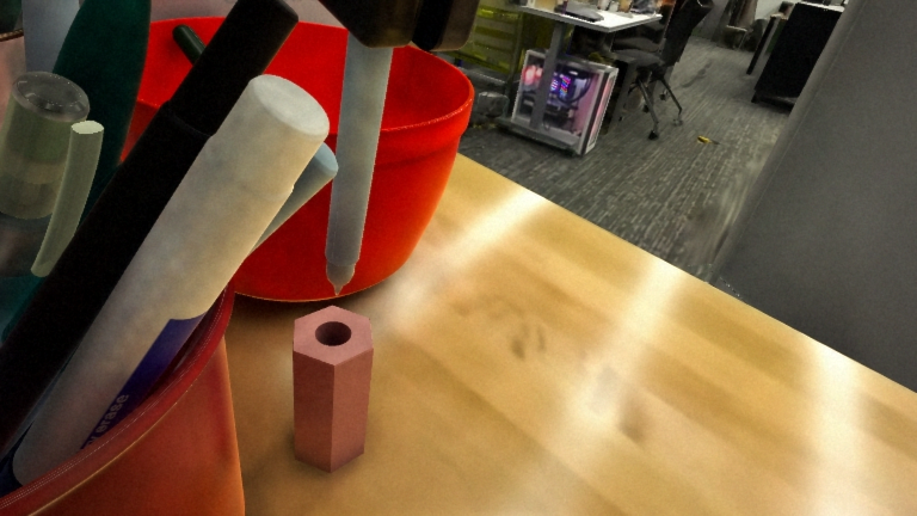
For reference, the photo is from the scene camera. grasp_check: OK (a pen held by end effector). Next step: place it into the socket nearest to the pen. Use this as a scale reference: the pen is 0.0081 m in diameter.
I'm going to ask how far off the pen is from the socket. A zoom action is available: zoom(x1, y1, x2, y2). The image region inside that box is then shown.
zoom(230, 160, 420, 350)
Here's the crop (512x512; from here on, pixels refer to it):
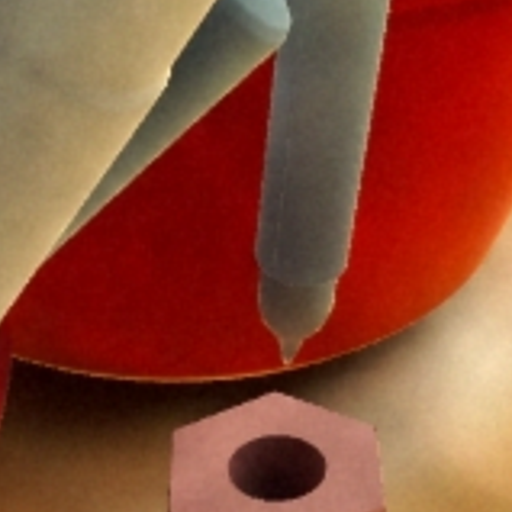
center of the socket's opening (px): (277, 467)
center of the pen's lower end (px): (287, 362)
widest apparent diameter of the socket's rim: 99 px
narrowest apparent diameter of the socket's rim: 66 px
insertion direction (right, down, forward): [-0.16, 0.82, 0.56]
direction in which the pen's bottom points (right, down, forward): [-0.24, 0.73, 0.64]
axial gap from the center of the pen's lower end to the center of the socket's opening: 0.0091 m
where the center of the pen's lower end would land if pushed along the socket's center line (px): (284, 434)

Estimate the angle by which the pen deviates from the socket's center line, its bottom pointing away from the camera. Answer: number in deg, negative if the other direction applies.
8

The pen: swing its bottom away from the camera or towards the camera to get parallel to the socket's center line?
towards

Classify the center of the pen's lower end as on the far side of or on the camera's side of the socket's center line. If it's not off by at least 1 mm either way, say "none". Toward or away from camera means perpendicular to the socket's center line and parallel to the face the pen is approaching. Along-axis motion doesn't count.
far side

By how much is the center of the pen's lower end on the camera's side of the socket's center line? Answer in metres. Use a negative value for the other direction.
-0.0048

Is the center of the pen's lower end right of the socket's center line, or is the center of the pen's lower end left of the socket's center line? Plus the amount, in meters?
0.0005 m right

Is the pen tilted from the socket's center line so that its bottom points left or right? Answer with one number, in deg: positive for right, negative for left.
-4

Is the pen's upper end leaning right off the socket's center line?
yes
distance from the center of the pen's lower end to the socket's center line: 0.0048 m
